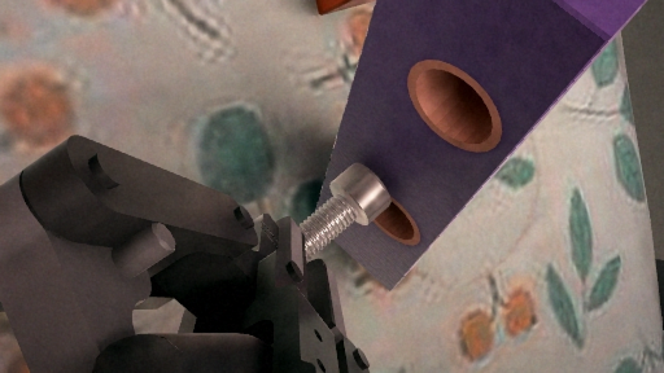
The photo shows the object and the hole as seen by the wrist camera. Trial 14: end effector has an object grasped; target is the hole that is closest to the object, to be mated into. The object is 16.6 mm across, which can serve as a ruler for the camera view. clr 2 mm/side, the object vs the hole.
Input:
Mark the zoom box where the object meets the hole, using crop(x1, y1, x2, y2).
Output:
crop(270, 20, 520, 270)
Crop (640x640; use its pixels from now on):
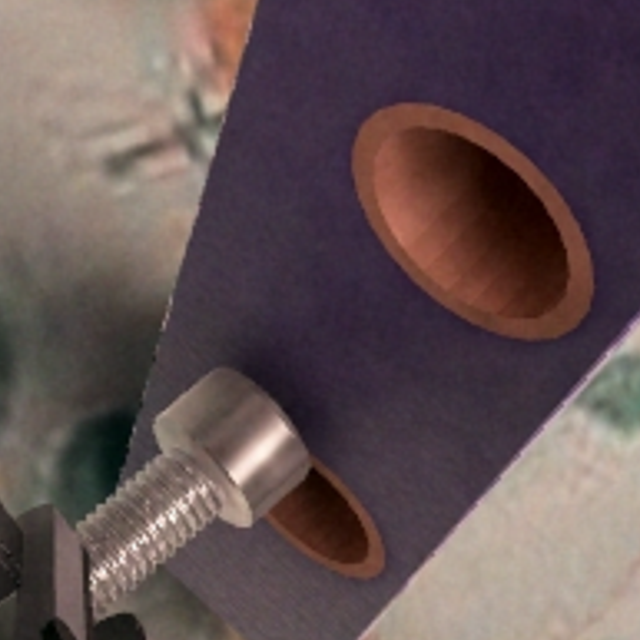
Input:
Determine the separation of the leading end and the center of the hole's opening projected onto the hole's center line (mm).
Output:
1.4 mm
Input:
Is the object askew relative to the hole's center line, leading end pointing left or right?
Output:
right
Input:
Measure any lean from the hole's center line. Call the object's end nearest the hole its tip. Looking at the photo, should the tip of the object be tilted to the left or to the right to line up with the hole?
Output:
To the left.
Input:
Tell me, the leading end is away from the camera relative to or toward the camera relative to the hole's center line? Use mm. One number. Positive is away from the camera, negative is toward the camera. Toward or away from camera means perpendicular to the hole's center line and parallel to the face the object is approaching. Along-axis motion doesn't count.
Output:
-13.0
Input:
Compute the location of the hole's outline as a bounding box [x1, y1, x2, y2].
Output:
[240, 441, 369, 565]
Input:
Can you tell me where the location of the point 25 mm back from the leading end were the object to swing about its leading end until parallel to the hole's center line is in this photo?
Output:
(120, 563)
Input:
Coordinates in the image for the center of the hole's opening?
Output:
(303, 503)
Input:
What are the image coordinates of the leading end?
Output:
(263, 419)
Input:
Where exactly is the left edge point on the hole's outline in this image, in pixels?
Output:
(244, 445)
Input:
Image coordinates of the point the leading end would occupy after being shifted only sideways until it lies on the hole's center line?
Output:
(296, 511)
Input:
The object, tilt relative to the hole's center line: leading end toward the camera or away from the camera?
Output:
toward
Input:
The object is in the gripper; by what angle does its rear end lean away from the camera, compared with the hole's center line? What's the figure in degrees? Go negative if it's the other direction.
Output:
6
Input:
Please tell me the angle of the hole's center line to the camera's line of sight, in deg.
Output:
67 degrees
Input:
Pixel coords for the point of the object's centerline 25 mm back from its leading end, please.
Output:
(105, 555)
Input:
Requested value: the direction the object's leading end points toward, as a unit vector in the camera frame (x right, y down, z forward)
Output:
[0.74, -0.62, 0.27]
